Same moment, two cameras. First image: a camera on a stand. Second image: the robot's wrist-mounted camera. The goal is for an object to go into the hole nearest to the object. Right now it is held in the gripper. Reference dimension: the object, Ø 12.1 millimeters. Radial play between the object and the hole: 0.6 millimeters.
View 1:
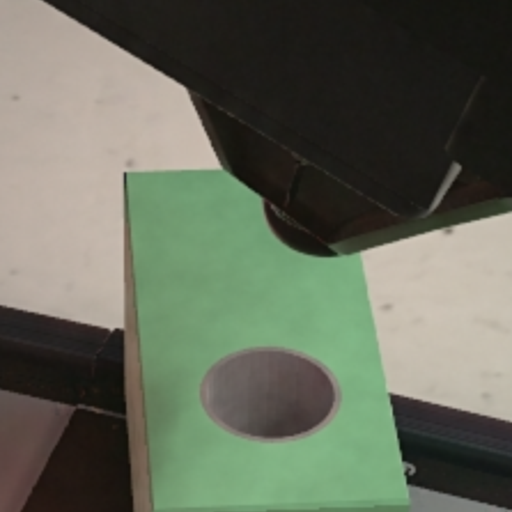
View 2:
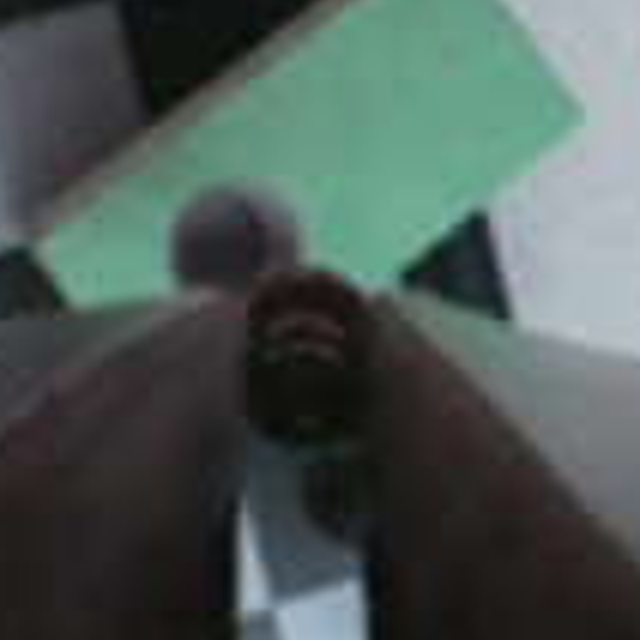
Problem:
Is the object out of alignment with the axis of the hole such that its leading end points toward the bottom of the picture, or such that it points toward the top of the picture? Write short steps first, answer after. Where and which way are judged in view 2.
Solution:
Leading end at (303, 338)
20 mm back along its center line: (304, 400)
If it were straight, that would be at (384, 376)
The difference has a component of 23.4 px toward the bottom of the picture
At about 15.42 px/mm, that's 23.4 / 15.42 = 1.5 mm
Its tail end leans asin(1.5 / 20) = 4° that way, so its leading end points toward the top of the picture
Answer: up
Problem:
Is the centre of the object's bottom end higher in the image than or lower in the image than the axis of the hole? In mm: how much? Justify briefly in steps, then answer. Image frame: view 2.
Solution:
Leading end at (303, 338), hole at (236, 252)
Gap along the axis ≈ 26.9 mm
Pushed straight in, it lands at (233, 304)
Its miss has a component of 52.5 px toward the bottom of the picture
Scale that way ≈ 9.85 px/mm
Offset = 52.5 / 9.85 = 5.3 mm
Answer: lower, 5.3 mm
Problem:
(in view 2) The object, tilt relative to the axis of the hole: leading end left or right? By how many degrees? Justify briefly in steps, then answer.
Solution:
Leading end at (303, 338)
20 mm back along its center line: (304, 400)
If it were straight, that would be at (384, 376)
The difference has a component of 76.8 px left
At about 14.81 px/mm, that's 76.8 / 14.81 = 5.2 mm
Its tail end leans asin(5.2 / 20) = 15° that way, so its leading end points right
Answer: right, 15 degrees
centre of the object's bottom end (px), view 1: (327, 207)
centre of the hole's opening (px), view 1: (270, 393)
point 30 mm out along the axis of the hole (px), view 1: (282, 160)
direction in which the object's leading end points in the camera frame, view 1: [0.05, 0.53, 0.85]
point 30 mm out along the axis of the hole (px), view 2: (317, 274)
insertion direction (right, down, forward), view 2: [-0.15, 0.04, 0.99]
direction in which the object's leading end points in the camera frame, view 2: [0.12, -0.04, 0.99]
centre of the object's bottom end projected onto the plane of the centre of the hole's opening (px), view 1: (313, 414)
